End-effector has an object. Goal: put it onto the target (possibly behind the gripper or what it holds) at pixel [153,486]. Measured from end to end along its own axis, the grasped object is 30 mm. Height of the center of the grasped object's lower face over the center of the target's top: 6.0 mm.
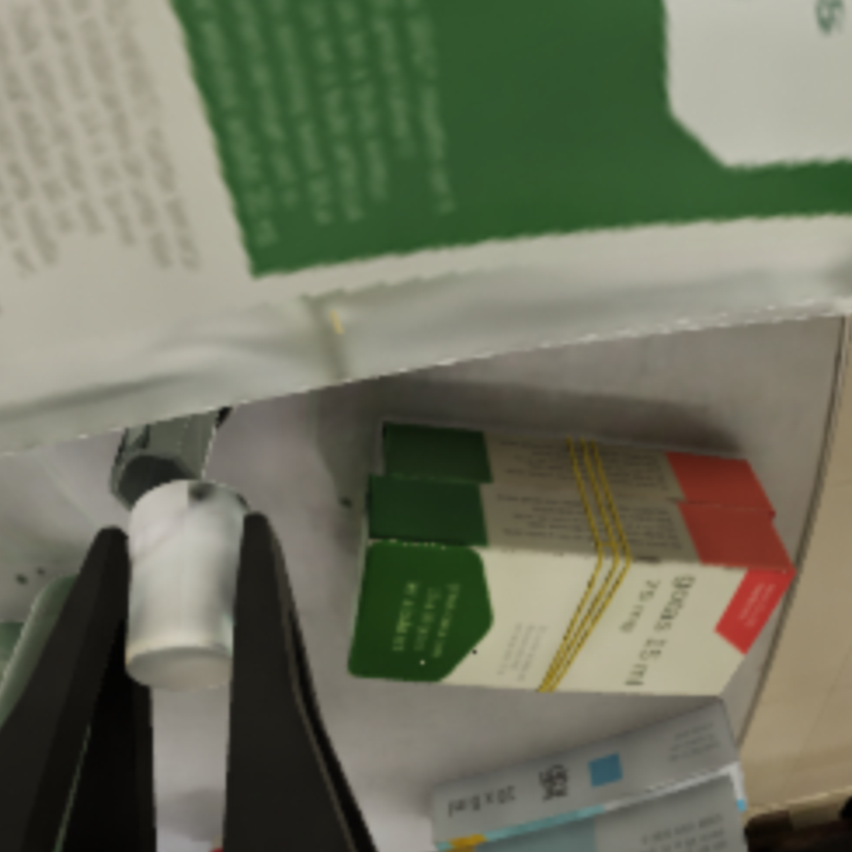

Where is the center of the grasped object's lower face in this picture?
(190, 515)
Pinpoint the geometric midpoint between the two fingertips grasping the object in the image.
(190, 531)
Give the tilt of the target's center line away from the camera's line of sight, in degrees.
41
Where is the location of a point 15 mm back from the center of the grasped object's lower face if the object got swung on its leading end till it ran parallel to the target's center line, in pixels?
(174, 576)
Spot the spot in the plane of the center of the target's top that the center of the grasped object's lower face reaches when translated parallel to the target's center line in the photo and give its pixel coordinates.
(196, 493)
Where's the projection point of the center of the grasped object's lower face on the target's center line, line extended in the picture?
(145, 508)
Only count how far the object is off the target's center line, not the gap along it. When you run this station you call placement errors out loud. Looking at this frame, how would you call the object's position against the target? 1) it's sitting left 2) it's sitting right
2
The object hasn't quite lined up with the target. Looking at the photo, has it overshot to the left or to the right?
It has overshot to the right.
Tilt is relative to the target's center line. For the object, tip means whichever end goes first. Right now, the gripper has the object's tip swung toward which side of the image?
Left
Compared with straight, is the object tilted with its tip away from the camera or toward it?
It's tilted with its tip toward the camera.
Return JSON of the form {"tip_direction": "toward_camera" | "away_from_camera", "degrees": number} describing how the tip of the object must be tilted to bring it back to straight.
{"tip_direction": "away_from_camera", "degrees": 11}
